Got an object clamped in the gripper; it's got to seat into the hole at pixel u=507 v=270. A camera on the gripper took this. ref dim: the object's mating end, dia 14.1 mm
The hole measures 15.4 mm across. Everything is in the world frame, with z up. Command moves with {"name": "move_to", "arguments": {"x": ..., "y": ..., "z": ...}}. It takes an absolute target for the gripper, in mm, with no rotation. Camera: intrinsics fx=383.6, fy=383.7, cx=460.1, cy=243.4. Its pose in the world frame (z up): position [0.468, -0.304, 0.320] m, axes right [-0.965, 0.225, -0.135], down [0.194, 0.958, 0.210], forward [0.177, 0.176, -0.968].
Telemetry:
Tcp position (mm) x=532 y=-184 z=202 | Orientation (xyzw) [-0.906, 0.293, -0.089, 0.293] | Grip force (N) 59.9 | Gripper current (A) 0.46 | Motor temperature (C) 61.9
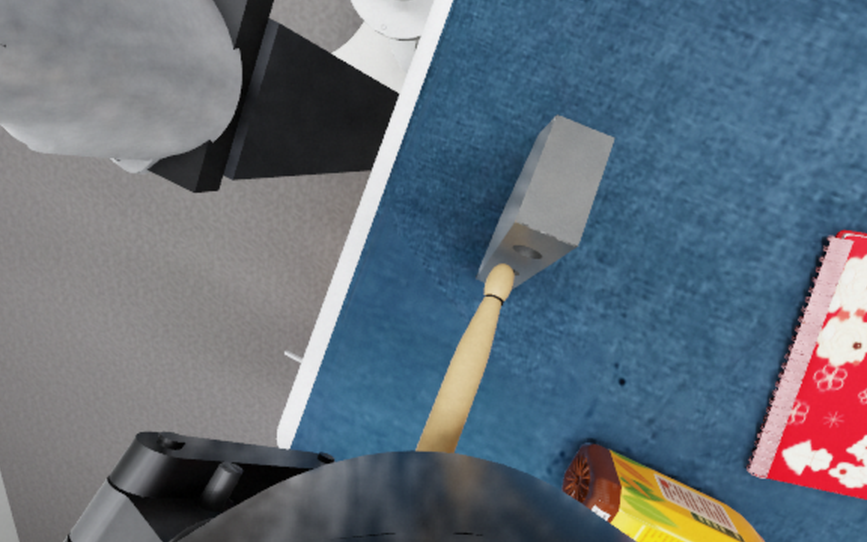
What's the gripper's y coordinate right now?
-184
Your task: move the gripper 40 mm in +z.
{"name": "move_to", "arguments": {"x": 532, "y": -184, "z": 242}}
